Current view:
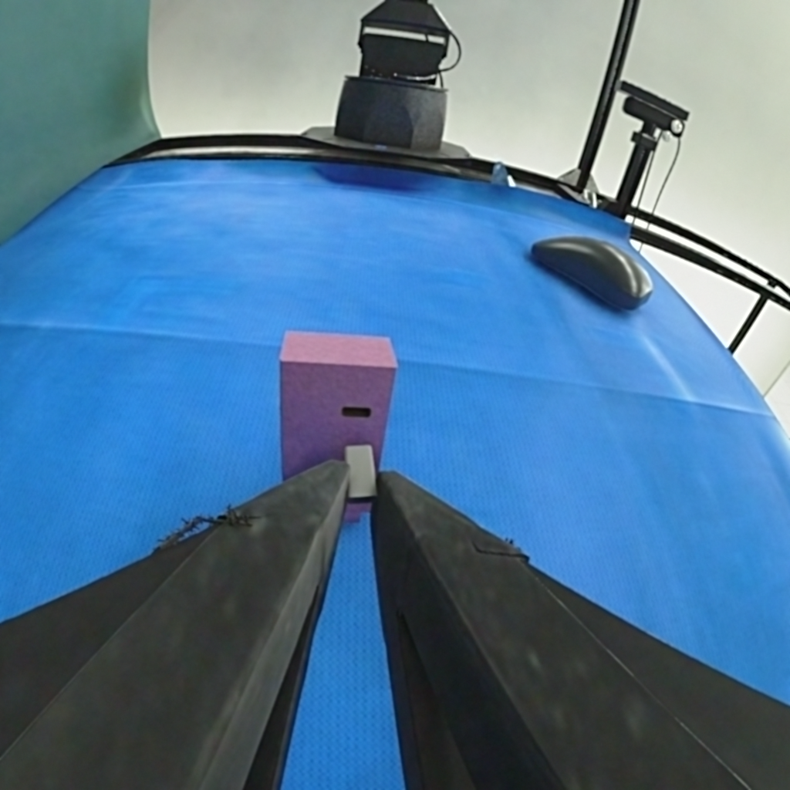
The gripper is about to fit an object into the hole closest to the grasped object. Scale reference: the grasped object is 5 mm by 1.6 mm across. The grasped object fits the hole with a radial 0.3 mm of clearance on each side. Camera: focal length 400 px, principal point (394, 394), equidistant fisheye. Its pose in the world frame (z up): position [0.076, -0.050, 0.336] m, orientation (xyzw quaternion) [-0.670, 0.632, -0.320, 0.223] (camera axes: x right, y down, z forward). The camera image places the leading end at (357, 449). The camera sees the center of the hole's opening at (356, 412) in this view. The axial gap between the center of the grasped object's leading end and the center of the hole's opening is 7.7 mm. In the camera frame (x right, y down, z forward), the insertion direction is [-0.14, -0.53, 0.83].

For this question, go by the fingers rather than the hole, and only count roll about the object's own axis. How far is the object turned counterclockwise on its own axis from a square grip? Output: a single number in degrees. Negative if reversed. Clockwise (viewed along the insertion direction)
7.4
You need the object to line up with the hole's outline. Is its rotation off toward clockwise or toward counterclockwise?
It's off toward counterclockwise.
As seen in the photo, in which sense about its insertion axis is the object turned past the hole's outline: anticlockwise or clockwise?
anticlockwise
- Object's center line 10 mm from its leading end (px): (361, 486)
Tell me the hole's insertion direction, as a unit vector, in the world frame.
[0.97, 0.11, -0.23]
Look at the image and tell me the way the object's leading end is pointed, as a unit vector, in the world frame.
[0.97, 0.09, -0.24]
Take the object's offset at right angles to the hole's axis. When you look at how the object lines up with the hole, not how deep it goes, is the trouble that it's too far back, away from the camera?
Yes
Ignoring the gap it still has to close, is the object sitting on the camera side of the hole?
No
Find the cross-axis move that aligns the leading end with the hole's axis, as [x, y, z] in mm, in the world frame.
[0.7, 0.0, 3.0]
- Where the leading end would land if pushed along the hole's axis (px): (355, 424)
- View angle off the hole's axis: 35.0°
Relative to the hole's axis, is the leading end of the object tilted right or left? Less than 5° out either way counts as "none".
none
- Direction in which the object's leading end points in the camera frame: [-0.13, -0.52, 0.85]
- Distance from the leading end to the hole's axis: 3.1 mm
